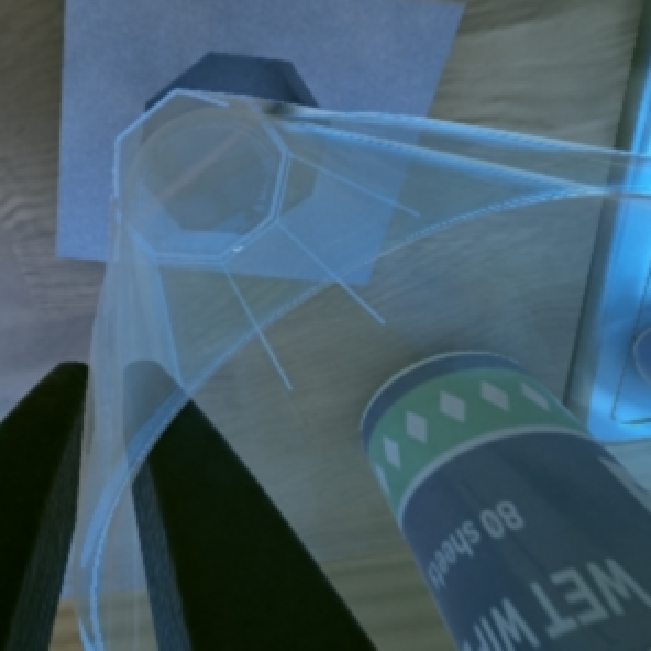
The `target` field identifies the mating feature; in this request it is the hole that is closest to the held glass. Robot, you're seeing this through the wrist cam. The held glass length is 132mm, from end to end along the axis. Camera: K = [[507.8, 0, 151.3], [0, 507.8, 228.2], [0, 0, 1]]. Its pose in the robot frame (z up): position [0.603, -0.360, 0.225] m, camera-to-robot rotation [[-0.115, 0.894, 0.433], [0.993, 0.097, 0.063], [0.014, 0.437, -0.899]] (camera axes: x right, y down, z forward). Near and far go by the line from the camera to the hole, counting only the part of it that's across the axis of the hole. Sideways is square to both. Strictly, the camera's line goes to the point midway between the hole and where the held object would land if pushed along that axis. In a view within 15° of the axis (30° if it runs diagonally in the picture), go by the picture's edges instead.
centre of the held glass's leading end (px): (198, 179)
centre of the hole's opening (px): (232, 151)
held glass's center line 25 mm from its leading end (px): (216, 203)
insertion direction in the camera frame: [-0.01, -0.44, 0.90]
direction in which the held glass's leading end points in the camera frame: [-0.13, -0.37, 0.92]
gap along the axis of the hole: 11.7 mm
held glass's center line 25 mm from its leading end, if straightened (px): (206, 209)
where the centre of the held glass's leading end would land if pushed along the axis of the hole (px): (194, 167)

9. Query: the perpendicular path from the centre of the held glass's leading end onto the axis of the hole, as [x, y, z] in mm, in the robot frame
[-7.6, 12.1, 0.0]

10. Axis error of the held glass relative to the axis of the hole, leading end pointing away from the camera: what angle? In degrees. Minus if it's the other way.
1

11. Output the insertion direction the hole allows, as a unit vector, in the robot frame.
[0.00, 0.00, -1.00]

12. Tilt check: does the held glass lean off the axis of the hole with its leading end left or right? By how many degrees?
8° left

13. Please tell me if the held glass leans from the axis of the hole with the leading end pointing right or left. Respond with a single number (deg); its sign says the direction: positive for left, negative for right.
8

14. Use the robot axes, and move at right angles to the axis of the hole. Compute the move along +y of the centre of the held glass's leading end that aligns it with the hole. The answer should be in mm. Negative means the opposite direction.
12.1

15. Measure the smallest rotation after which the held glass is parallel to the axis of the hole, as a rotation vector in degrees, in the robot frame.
[6, 5, 0]
